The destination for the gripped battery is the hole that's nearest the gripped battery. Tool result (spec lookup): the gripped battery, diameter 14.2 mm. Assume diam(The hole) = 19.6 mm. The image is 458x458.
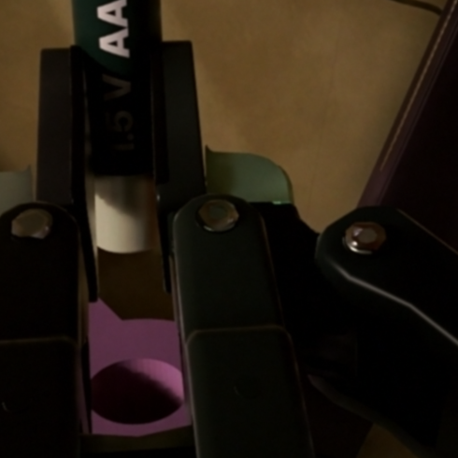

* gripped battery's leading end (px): [129, 240]
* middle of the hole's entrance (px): [137, 390]
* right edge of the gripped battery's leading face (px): [168, 238]
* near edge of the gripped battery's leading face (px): [131, 260]
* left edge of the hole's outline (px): [85, 393]
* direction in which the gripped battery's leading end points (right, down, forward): [0.02, 0.89, 0.45]
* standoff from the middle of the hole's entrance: 34.9 mm
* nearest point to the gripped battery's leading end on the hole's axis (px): [128, 234]
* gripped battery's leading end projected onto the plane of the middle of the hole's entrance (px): [138, 397]
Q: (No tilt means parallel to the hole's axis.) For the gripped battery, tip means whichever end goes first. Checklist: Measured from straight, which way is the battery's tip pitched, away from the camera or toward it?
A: The tip is pitched 2° toward the camera.
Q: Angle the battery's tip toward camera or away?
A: away
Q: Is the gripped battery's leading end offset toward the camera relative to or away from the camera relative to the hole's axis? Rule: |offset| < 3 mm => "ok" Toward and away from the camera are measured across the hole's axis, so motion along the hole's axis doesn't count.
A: ok
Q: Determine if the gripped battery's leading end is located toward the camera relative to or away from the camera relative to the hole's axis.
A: toward
